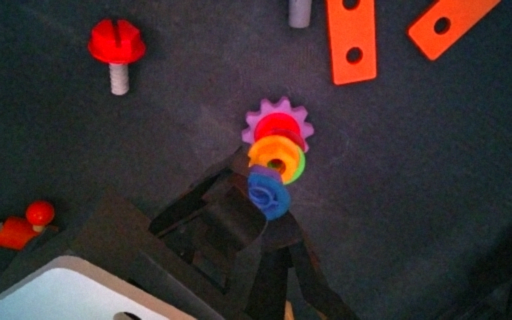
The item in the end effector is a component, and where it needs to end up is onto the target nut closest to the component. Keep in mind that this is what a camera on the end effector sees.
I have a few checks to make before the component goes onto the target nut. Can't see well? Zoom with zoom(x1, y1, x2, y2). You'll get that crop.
zoom(210, 100, 330, 220)
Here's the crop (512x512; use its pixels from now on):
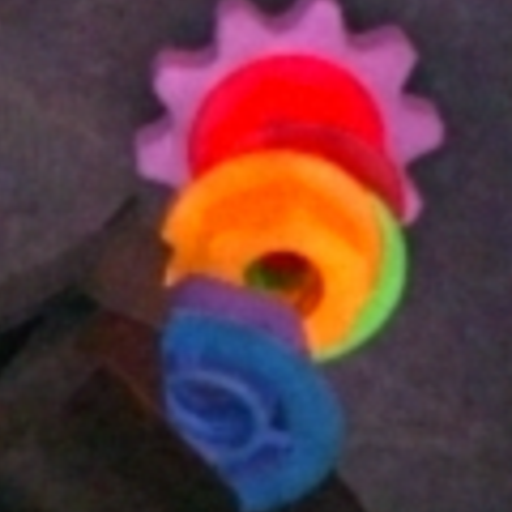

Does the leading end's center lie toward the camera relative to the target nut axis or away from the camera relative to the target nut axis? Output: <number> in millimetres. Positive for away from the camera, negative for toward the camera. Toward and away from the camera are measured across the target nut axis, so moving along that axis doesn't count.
-9.1

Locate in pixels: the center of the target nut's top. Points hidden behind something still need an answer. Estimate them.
[280, 290]

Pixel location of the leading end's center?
[219, 352]

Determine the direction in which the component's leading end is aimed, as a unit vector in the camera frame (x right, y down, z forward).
[0.18, -0.62, 0.76]

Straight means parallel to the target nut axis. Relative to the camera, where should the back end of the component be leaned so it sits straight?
Toward the camera

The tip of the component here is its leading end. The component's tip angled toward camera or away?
toward

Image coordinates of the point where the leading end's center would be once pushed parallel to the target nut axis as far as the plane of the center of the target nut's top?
[203, 250]

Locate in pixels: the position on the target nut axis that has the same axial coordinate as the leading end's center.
[304, 396]

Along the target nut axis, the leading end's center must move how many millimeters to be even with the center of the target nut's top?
28.7 mm

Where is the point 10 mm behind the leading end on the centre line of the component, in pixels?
[205, 406]
